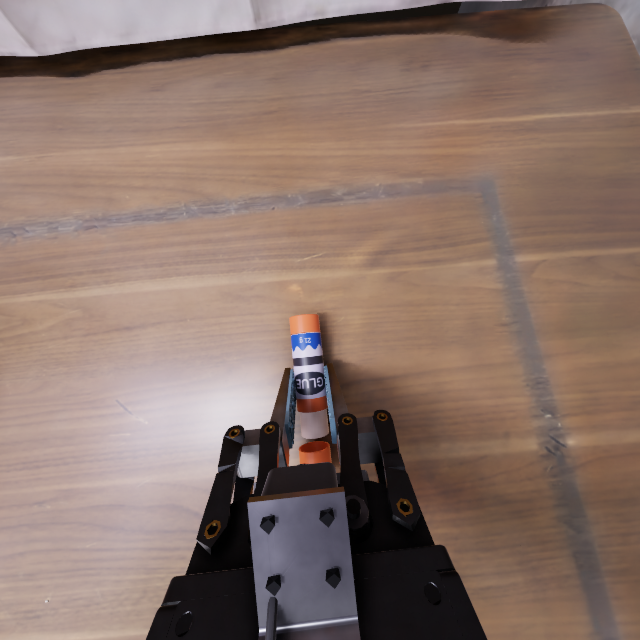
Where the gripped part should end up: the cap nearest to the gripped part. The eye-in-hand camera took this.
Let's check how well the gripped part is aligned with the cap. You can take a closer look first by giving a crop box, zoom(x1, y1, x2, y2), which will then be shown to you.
zoom(230, 300, 410, 480)
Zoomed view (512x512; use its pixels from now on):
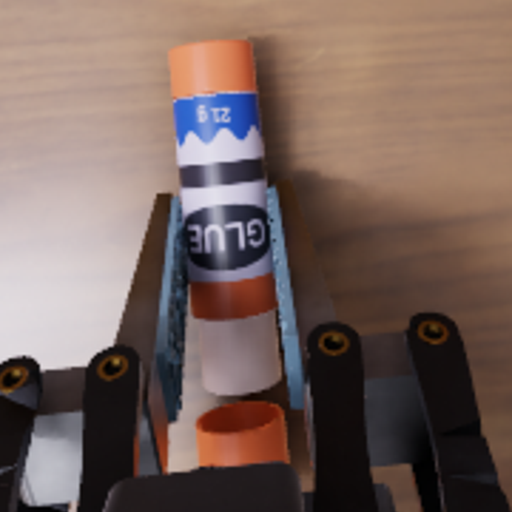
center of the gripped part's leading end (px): x=242, y=379
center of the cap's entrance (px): x=239, y=416
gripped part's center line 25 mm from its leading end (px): x=234, y=291
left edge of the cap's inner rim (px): x=199, y=422
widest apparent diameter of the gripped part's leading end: 78 px
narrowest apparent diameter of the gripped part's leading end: 28 px
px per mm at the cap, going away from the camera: 1.2
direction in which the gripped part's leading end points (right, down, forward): [0.10, 0.99, -0.13]
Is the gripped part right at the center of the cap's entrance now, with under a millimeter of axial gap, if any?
no
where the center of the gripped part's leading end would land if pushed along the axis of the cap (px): x=246, y=418
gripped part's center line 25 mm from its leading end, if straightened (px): x=234, y=290
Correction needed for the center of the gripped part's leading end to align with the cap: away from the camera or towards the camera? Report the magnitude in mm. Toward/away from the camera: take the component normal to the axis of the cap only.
Can't tell exactly from this view: somewhere between 2.0 mm towards and 9.0 mm away. A closer look or another angle would help.
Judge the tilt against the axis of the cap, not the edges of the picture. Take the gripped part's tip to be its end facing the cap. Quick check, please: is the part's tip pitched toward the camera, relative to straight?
No
